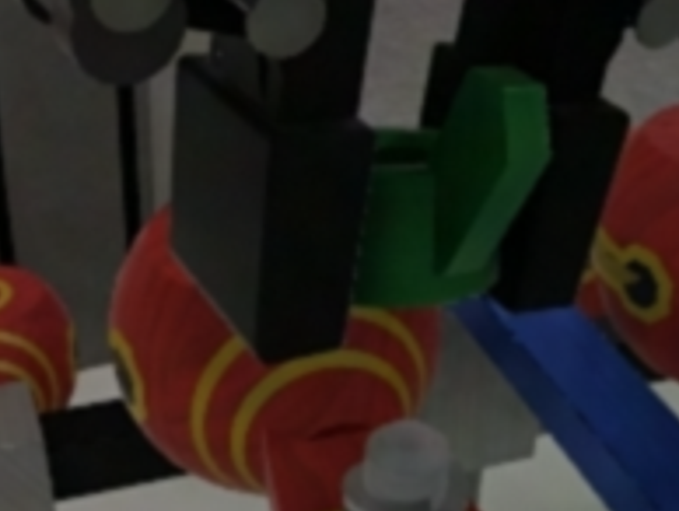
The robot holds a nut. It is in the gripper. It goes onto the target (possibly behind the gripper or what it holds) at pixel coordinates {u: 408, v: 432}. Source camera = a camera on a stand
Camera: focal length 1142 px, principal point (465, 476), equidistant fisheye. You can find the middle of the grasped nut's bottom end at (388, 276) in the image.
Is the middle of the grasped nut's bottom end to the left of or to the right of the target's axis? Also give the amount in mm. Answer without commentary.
left, 2.4 mm
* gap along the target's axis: 10.7 mm
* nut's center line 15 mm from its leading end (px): (391, 97)
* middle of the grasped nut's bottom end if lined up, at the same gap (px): (416, 322)
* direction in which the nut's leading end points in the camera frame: [-0.04, 0.88, 0.47]
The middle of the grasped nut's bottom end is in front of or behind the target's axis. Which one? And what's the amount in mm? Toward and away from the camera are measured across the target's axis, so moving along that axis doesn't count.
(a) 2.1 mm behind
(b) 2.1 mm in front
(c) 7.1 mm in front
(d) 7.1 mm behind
d
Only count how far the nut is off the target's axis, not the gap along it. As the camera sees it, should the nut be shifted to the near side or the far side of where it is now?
the near side
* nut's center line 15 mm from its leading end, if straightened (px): (399, 106)
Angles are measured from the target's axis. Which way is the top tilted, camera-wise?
Away from the camera.
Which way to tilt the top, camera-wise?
Toward the camera.
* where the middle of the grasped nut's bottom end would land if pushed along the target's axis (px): (382, 382)
